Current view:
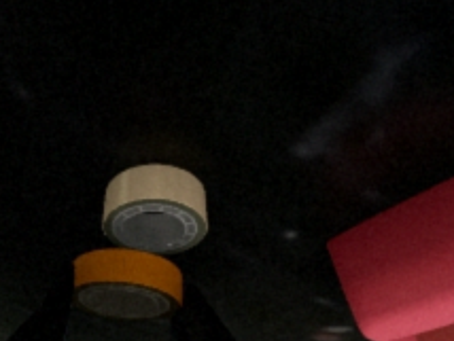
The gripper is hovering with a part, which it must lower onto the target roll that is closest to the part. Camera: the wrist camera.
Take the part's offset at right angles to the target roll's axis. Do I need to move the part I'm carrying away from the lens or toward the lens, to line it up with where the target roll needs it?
I need to move it toward the lens.
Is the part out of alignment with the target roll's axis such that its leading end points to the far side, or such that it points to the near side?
Near side
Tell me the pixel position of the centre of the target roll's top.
(153, 229)
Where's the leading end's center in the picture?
(125, 273)
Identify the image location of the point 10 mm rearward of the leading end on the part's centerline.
(123, 297)
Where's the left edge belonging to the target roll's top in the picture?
(102, 227)
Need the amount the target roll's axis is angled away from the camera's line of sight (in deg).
56 degrees
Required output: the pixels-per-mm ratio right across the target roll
2.5
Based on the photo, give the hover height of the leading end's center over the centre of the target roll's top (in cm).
2.0 cm
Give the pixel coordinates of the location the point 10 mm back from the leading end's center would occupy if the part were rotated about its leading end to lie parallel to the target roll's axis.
(124, 296)
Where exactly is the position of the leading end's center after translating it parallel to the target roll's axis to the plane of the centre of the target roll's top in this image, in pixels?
(127, 232)
